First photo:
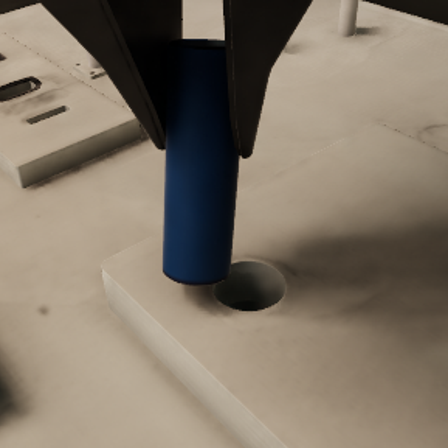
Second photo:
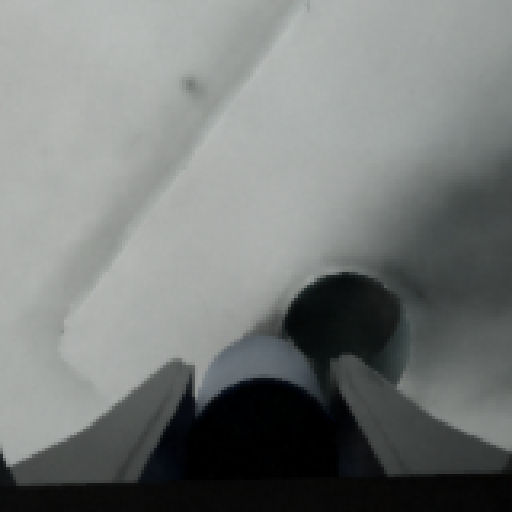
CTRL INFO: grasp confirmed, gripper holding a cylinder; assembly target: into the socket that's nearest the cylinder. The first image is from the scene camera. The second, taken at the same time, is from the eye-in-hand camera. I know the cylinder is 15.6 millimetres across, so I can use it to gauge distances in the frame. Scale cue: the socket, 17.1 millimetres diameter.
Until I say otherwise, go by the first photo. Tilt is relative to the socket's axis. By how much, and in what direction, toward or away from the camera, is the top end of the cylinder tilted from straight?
16° away from the camera
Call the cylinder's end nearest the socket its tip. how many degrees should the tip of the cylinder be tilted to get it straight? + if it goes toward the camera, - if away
-16°
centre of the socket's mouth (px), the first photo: (248, 284)
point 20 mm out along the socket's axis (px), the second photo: (353, 413)
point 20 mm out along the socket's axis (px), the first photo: (249, 216)
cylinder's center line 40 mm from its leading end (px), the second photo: (261, 457)
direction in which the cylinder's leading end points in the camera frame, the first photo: [-0.03, 0.90, 0.44]
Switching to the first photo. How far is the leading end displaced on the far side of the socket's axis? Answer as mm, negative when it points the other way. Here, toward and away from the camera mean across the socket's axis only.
-2.0
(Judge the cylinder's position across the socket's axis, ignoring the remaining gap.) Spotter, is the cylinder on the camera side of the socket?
Yes
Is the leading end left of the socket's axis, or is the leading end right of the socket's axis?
left
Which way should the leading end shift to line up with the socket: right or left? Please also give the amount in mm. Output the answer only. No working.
right, 12.1 mm
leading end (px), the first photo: (196, 271)
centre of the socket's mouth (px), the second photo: (345, 342)
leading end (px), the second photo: (258, 405)
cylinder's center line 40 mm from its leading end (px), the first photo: (205, 90)
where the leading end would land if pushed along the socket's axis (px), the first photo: (197, 291)
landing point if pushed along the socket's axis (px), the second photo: (259, 382)
